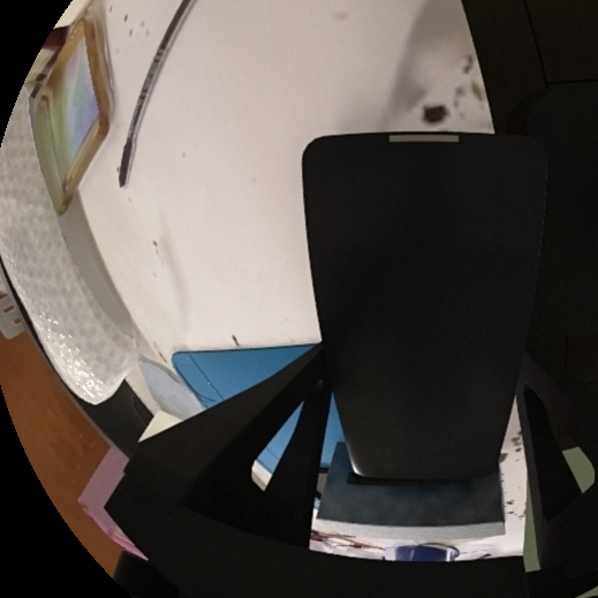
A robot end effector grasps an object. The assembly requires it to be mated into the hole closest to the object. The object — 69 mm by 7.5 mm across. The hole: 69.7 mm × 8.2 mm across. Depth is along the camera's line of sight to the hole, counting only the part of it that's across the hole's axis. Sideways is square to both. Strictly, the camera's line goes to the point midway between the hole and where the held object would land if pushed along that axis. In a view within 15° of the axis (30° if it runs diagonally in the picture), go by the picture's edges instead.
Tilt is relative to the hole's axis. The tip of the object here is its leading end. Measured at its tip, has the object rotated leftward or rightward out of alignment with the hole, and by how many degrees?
Leftward, 15°
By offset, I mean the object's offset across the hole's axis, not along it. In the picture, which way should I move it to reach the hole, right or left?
left
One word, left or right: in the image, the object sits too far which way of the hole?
right
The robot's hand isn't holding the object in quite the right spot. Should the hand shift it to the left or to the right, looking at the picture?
It should shift it to the left.
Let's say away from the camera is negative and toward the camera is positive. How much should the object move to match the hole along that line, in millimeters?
-8.9 mm
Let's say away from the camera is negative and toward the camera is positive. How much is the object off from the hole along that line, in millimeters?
+8.9 mm
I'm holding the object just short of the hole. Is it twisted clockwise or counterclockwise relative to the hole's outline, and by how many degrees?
Counterclockwise, 4 degrees.
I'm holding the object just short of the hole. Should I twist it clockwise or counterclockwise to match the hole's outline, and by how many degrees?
Clockwise, 4 degrees.
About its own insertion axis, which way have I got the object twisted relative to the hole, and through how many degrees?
Counterclockwise, through 4 degrees.
